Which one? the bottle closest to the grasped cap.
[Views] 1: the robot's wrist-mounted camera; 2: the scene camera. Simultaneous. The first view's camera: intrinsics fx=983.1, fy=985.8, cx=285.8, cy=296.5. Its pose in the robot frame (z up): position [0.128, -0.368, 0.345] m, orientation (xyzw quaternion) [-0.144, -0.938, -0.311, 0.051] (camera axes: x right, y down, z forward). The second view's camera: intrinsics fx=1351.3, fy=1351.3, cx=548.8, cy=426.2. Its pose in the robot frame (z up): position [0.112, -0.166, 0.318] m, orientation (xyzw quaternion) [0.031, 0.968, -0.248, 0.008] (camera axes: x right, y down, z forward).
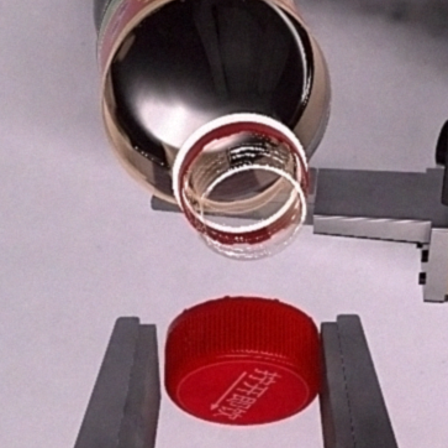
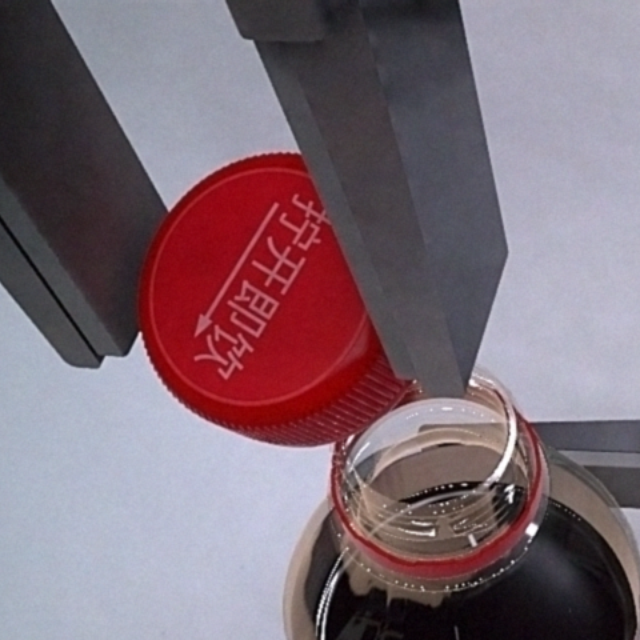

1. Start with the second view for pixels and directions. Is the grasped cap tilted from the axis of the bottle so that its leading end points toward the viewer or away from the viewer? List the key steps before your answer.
Leading end at (310, 314)
10 mm back along its center line: (270, 291)
If it were straight, that would be at (292, 261)
The difference has a component of 18.8 px toward the viewer
At about 7.83 px/mm, that's 18.8 / 7.83 = 2.4 mm
Its back end leans asin(2.4 / 10) = 14° that way, so its leading end points away from the viewer
=> Away
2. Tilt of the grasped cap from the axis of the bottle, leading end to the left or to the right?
Right
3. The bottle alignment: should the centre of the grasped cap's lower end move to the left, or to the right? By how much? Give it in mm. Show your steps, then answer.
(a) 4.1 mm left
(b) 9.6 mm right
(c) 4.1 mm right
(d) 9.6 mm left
Leading end at (310, 314), bottle at (426, 430)
Gap along the axis ≈ 35.5 mm
Pushed straight on, it lands at (360, 462)
Its miss has a component of 72.1 px to the left
Scale that way ≈ 7.52 px/mm
Offset = 72.1 / 7.52 = 9.6 mm
=> b
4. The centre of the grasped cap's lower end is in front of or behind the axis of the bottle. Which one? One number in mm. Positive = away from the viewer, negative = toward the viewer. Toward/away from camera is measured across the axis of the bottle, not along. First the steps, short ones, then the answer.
The second view: leading end at (310, 314), bottle at (426, 430)
The first view: leading end at (243, 337), bottle at (252, 214)
Let g be the gap along the axis, d the offset away from the second view's camera, and s the offset to the right in the second view
s ≈ -9.6 mm
In the second view it looks 15.3 mm out along the axis: 0.49 g + 0.87 d + 0.05 s = 15.3
In the first view it looks 22.1 mm out along the axis: 0.52 g - 0.83 d - 0.21 s = 22.1
Solving: g = 35.6 mm, d = -1.9 mm
=> -1.9
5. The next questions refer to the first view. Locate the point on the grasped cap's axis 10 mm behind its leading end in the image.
(243, 382)
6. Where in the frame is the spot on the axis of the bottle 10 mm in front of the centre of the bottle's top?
(259, 237)
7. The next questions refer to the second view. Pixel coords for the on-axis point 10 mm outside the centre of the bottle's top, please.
(417, 393)
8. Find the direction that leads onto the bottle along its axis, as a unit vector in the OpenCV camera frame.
[0.03, 0.48, 0.88]
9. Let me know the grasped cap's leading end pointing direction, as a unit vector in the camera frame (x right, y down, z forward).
[0.25, 0.16, 0.96]
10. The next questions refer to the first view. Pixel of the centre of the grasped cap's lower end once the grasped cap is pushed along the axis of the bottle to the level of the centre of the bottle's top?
(219, 241)
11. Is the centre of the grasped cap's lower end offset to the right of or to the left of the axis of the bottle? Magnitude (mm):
Left, 8.7 mm
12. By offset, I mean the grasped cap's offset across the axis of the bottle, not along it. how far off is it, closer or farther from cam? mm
farther, 4.5 mm
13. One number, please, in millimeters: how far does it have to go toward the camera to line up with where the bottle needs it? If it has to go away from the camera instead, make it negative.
+4.5 mm
